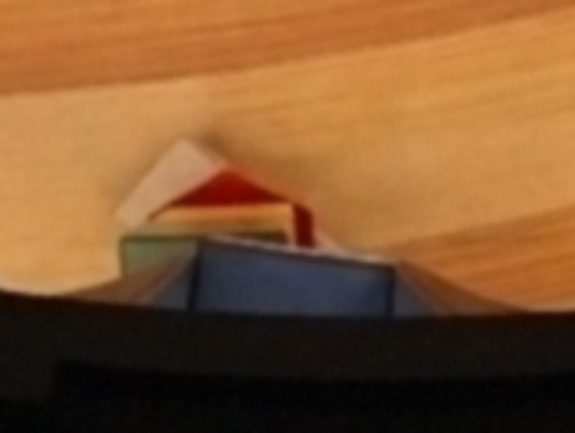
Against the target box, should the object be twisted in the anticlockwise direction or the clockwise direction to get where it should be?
anticlockwise
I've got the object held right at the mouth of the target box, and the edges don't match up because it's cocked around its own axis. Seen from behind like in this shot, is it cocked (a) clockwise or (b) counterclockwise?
a
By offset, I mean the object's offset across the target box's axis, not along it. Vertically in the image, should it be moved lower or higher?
Higher
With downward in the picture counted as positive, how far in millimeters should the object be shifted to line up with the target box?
-2.0 mm
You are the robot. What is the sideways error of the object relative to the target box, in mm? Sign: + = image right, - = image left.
+13.0 mm
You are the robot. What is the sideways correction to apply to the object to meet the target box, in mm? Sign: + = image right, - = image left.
-13.0 mm
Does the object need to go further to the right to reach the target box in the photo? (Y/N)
N
